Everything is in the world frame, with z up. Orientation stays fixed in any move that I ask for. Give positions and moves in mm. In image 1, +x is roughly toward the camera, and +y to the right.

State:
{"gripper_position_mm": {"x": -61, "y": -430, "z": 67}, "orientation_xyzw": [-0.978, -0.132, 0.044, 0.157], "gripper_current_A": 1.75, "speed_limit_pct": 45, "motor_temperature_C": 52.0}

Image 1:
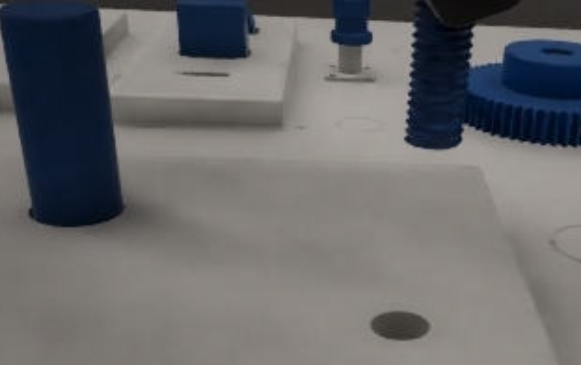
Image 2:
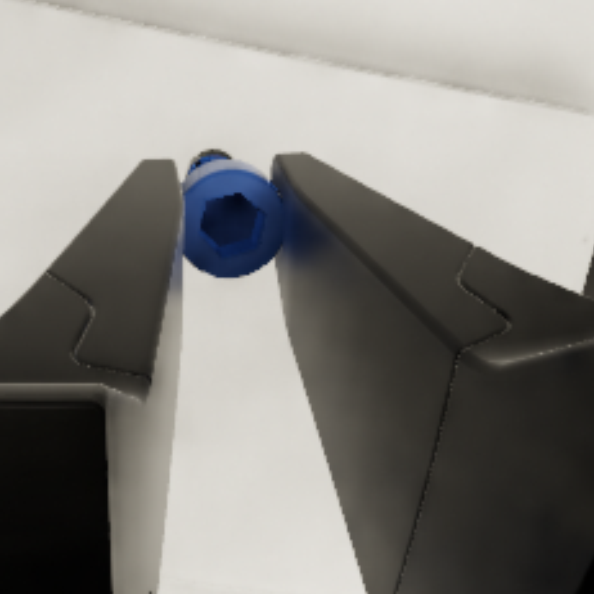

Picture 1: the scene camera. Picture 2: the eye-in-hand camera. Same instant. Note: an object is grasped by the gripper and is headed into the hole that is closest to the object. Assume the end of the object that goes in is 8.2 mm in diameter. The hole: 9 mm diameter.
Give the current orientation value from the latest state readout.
[-0.978, -0.132, 0.044, 0.157]
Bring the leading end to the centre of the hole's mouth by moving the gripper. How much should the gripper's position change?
{"x": 3, "y": -4, "z": -28}
